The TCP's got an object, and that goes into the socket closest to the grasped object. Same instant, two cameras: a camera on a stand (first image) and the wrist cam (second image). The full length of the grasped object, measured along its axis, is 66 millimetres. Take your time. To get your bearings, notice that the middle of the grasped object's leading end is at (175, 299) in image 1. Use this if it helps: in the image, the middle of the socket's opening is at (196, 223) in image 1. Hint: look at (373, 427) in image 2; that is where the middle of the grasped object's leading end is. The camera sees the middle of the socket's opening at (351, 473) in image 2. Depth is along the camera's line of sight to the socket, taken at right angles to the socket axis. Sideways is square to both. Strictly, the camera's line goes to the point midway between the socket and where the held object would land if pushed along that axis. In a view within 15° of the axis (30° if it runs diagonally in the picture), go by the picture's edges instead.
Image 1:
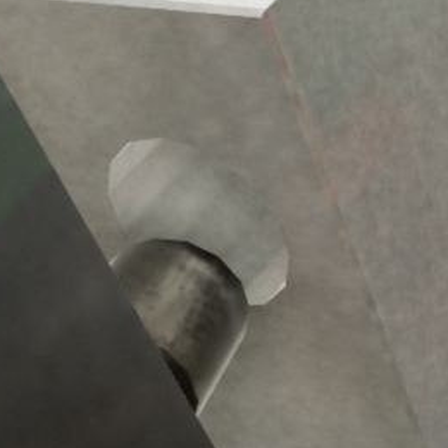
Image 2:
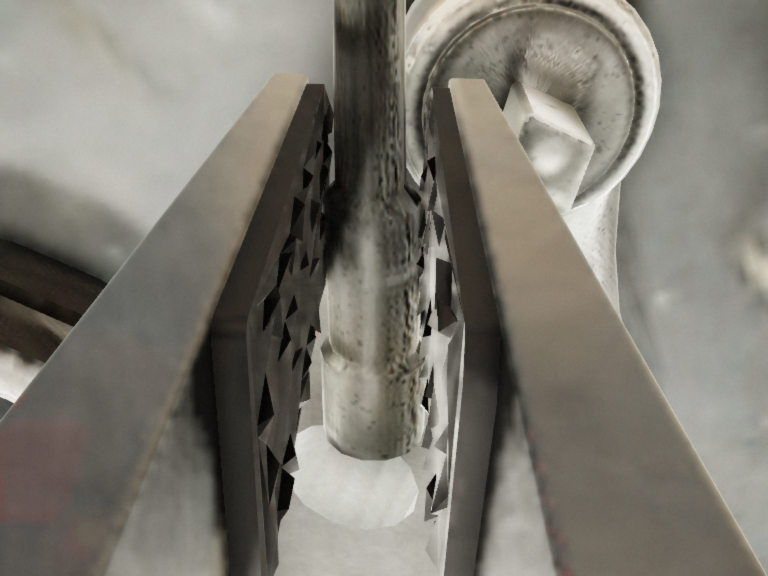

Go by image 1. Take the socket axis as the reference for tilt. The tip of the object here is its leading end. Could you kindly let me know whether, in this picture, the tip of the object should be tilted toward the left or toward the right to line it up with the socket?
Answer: The tip should be tilted toward the right.
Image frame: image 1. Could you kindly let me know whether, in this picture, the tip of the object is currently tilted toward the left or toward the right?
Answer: The tip is tilted toward the left.
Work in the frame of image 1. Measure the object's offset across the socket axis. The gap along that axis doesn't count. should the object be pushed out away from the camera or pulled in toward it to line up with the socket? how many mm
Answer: pulled in toward the camera, 3.2 mm
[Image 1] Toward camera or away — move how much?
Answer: 3.2 mm toward the camera.
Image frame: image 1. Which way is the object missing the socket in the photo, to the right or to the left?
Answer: It's missing it to the right.
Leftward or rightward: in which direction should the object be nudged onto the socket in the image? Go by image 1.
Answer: Leftward
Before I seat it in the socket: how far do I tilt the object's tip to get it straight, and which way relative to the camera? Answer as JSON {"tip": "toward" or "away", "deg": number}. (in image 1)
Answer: {"tip": "toward", "deg": 18}
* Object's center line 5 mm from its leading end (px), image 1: (155, 332)
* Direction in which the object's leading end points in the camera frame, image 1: [0.31, -0.50, 0.81]
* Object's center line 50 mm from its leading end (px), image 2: (370, 61)
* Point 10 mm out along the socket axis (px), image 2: (375, 420)
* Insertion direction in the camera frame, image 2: [-0.33, 0.80, 0.50]
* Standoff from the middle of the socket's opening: 5.1 mm
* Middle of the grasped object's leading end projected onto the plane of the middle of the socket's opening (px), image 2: (361, 453)
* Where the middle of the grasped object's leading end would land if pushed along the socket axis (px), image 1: (209, 263)
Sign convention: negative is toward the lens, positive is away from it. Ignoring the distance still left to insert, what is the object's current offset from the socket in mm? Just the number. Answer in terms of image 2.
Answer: 4.5
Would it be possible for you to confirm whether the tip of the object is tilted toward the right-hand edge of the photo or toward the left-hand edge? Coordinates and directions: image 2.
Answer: It is tilted toward the right-hand edge.
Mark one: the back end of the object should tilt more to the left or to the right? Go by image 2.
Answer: right
